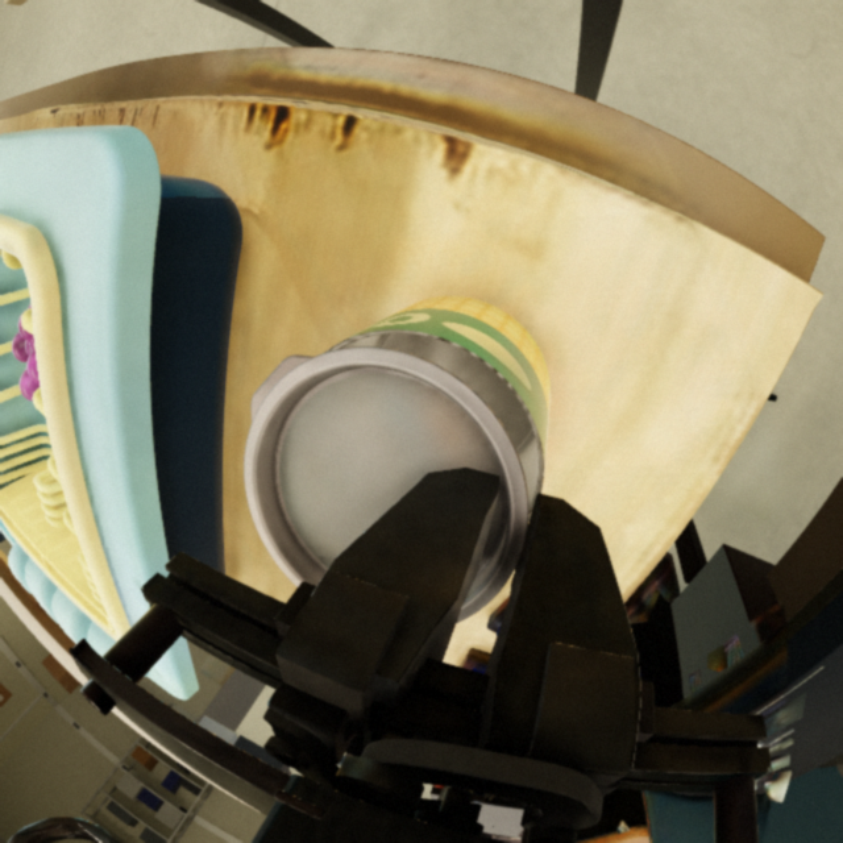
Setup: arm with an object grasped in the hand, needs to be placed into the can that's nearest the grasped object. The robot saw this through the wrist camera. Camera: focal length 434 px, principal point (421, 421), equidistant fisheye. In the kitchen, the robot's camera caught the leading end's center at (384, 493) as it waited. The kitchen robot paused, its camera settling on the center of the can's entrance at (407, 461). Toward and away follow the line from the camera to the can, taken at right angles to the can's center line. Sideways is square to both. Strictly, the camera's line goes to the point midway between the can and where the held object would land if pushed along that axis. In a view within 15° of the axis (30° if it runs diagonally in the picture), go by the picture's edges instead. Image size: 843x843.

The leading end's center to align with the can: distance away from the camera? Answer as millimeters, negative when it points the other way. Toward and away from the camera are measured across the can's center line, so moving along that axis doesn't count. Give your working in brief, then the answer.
Leading end at (384, 493), can at (407, 461)
Gap along the axis ≈ 11.9 mm
Pushed straight in, it lands at (401, 467)
Its miss has a component of 8.2 px further from the camera
Scale that way ≈ 3.32 px/mm
Offset = 8.2 / 3.32 = 2.5 mm
Answer: -2.5

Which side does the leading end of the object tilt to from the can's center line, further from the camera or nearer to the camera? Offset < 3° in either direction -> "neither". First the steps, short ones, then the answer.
If it were straight, the object would be seen about 41° from end-on
It's seen about 31° from end-on
Its back end leans 41 - 31 = 10° nearer to the camera, so its leading end points further from the camera
Answer: Further
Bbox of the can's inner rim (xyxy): [297, 334, 538, 559]
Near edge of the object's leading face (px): (455, 389)
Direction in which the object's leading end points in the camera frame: [0.29, -0.23, 0.93]
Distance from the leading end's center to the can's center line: 2.5 mm
